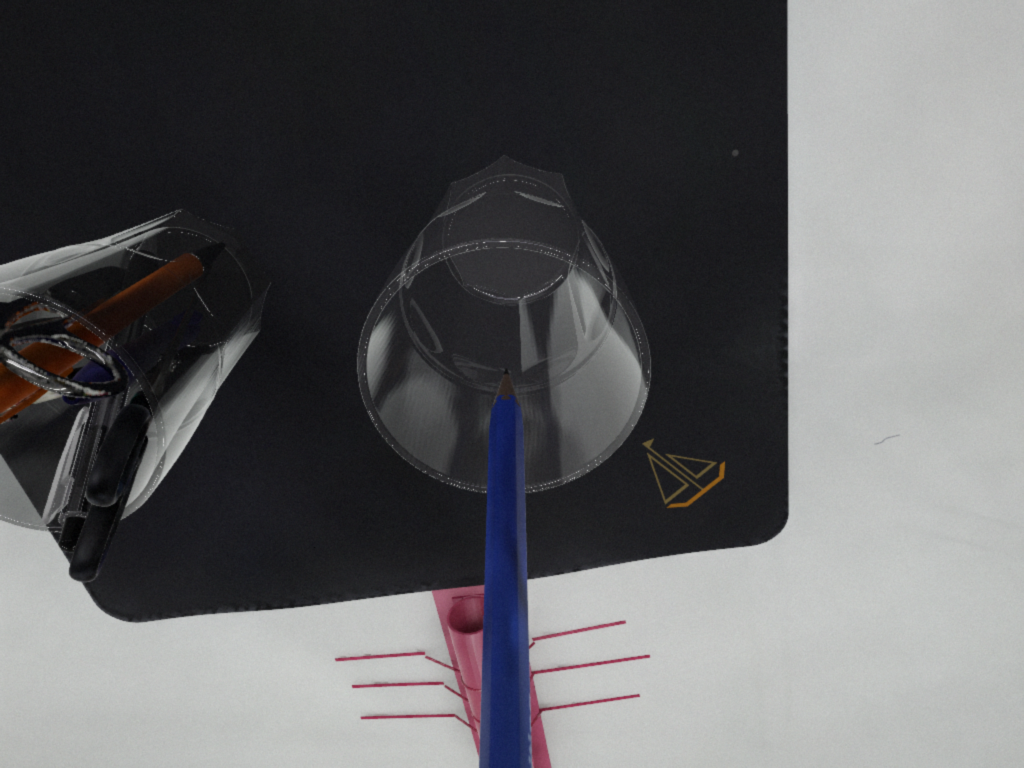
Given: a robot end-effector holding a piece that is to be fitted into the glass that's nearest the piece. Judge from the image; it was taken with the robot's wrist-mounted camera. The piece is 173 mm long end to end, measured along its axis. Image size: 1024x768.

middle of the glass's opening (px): (503, 379)
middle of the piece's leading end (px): (506, 369)
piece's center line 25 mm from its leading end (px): (506, 432)
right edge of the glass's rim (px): (641, 386)
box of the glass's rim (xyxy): [366, 249, 642, 489]
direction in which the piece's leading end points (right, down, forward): [0.00, -0.60, 0.80]
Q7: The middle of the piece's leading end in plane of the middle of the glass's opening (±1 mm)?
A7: no
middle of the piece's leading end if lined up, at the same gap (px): (503, 388)
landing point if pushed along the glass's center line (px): (506, 361)
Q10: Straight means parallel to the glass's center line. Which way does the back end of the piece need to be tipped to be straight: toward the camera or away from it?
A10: The back end needs to be tipped toward the camera.
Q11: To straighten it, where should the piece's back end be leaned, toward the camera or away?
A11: It should be leaned toward the camera.
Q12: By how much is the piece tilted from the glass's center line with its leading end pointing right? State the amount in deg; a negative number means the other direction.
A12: -1
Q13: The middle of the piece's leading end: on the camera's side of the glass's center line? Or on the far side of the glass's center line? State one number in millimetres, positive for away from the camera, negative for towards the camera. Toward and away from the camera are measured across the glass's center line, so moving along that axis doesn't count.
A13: -5.7
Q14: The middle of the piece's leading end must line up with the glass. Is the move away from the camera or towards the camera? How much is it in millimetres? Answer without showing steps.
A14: 5.7 mm away
